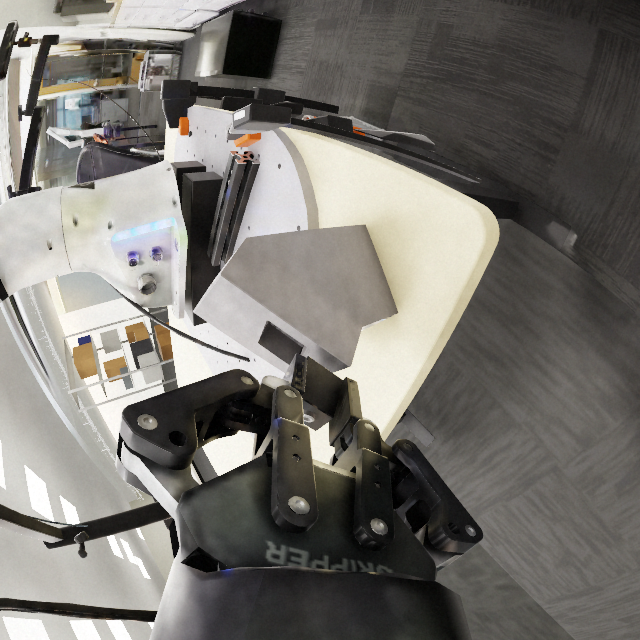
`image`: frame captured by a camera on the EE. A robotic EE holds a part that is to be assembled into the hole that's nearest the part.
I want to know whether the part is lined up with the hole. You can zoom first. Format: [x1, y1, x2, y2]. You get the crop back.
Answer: [210, 220, 430, 440]
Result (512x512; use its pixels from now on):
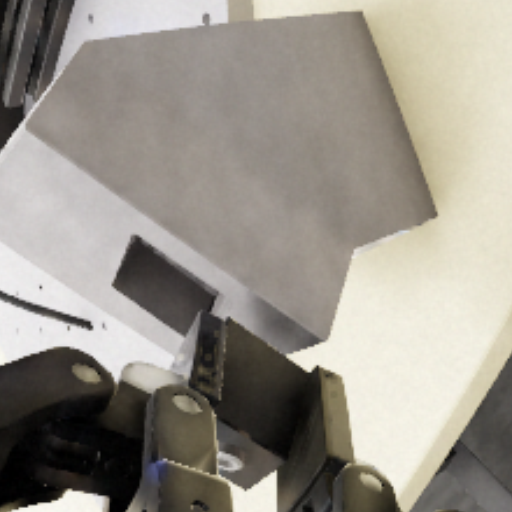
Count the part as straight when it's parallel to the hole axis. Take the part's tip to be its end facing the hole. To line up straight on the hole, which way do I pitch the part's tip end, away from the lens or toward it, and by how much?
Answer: Toward the lens, 7°
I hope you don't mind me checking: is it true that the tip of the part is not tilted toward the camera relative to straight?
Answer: Yes
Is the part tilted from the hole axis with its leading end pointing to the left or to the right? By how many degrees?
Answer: left, 1°
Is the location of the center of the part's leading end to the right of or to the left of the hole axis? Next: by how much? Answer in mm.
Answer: right, 26.0 mm
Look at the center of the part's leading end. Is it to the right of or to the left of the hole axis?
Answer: right
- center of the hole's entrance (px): (167, 294)
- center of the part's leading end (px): (251, 366)
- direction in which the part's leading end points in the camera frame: [0.24, -0.70, 0.67]
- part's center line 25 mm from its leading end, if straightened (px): (219, 456)
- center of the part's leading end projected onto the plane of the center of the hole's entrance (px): (263, 332)
